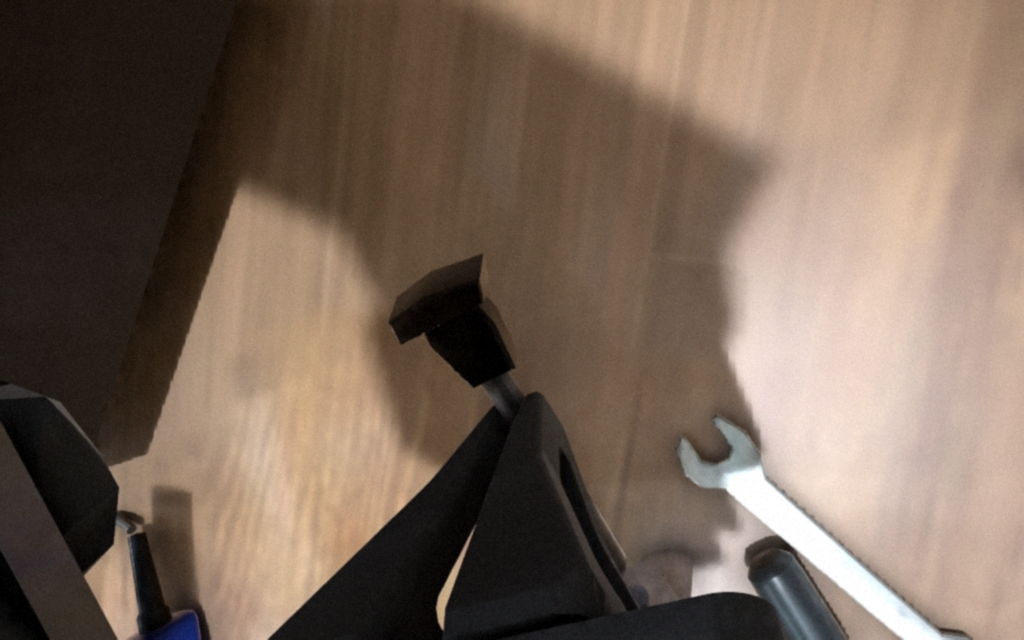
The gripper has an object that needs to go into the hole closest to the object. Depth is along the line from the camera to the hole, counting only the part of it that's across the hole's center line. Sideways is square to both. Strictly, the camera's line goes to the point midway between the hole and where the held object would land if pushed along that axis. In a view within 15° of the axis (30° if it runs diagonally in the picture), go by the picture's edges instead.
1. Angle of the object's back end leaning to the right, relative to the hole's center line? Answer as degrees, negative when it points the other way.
1

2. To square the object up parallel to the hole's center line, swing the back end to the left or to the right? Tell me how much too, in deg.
1 degree left

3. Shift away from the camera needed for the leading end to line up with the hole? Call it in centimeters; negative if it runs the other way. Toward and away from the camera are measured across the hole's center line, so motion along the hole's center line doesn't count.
0.23

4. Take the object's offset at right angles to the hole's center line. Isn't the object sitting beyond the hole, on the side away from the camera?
No

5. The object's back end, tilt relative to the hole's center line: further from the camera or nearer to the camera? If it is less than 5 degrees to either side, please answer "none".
none

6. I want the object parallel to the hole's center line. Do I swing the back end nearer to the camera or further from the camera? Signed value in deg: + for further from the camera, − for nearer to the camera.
-1
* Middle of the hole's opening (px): (634, 599)
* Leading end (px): (621, 572)
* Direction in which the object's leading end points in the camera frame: [0.45, 0.74, 0.50]
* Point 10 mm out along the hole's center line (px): (622, 582)
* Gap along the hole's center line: 1.68 cm
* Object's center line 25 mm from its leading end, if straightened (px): (586, 523)
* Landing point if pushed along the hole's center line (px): (643, 601)
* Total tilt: 2 degrees
